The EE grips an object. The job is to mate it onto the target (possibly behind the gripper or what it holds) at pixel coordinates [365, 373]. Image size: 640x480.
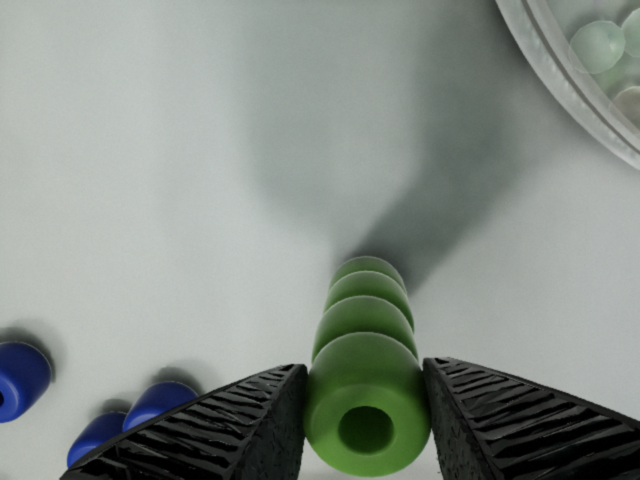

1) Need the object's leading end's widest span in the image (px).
107
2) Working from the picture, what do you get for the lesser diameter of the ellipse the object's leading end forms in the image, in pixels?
92
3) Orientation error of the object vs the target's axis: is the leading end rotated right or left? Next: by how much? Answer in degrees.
1° right
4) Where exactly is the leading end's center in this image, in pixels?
[365, 376]
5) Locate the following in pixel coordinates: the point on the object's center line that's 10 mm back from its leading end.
[365, 402]
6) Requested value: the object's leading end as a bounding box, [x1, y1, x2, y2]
[312, 328, 419, 421]
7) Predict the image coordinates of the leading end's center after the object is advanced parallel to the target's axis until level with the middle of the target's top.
[365, 373]
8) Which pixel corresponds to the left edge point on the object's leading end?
[312, 377]
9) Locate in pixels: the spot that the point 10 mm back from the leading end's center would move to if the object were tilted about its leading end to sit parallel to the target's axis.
[366, 402]
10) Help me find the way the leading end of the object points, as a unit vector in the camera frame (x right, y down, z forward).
[0.08, -0.31, 0.95]
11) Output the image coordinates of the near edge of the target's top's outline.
[362, 327]
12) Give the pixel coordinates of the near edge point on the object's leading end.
[363, 328]
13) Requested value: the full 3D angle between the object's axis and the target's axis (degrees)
1
